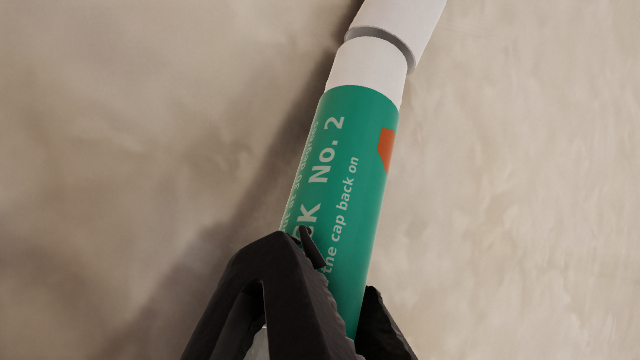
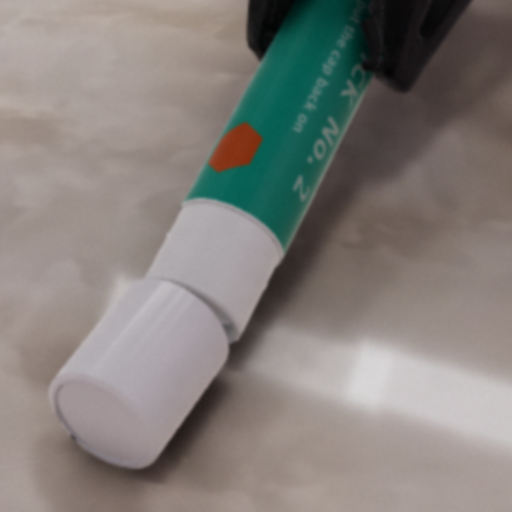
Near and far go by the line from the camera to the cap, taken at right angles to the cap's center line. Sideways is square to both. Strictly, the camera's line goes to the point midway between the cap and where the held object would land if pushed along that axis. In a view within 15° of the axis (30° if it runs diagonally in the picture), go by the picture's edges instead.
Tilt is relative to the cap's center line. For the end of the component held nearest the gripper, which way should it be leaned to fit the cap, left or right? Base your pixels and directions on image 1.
left
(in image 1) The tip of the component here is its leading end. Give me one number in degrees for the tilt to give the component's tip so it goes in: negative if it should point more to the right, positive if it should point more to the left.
-9.9°
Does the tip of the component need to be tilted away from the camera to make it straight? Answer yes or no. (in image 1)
no
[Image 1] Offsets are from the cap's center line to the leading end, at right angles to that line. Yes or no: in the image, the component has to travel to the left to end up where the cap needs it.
No
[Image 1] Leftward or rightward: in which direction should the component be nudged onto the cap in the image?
Rightward
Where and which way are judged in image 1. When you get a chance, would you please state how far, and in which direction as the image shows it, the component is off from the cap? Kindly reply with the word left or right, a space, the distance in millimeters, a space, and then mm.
left 1 mm
